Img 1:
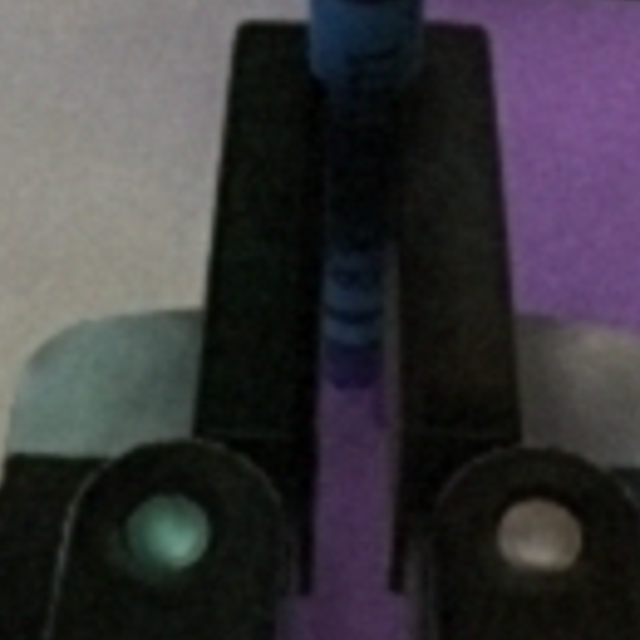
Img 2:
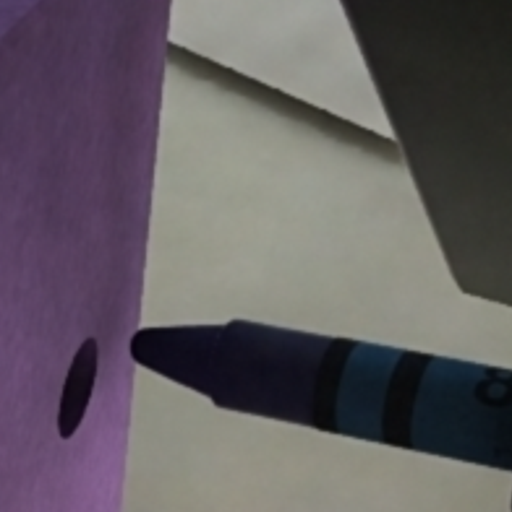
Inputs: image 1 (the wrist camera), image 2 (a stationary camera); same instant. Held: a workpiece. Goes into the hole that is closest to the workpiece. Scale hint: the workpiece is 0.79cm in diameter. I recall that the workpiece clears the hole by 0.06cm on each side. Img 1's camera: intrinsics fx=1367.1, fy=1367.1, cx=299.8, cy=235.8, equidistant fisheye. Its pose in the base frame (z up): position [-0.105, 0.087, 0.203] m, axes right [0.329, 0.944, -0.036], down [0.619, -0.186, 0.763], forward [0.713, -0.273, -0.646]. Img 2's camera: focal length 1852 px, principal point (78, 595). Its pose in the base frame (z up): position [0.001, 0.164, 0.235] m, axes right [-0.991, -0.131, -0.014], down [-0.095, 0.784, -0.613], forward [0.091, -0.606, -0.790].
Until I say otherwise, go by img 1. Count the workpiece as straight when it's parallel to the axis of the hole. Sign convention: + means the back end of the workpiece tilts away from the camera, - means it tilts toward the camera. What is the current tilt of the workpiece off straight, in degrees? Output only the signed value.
-10

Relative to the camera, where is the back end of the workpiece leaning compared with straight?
Toward the camera

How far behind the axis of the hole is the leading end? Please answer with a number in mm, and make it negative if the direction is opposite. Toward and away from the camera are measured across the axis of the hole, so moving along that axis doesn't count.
-0.3

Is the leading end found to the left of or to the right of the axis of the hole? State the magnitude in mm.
left, 6.2 mm

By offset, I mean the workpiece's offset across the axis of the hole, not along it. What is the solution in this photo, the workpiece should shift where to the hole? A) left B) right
B

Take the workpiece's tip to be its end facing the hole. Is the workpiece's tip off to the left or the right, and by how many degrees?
The left, 4°
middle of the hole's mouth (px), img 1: (406, 401)
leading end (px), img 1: (349, 394)
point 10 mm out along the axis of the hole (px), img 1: (404, 349)
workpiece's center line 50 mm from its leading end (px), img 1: (361, 127)
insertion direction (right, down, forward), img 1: [0.08, 0.65, 0.76]
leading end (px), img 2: (132, 343)
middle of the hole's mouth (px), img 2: (78, 388)
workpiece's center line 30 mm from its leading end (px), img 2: (465, 411)
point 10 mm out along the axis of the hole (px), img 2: (187, 419)
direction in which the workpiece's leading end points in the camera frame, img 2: [-0.88, -0.24, 0.41]
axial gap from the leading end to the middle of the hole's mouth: 2.6 mm
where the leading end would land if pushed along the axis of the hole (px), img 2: (104, 336)
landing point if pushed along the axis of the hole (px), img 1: (350, 407)
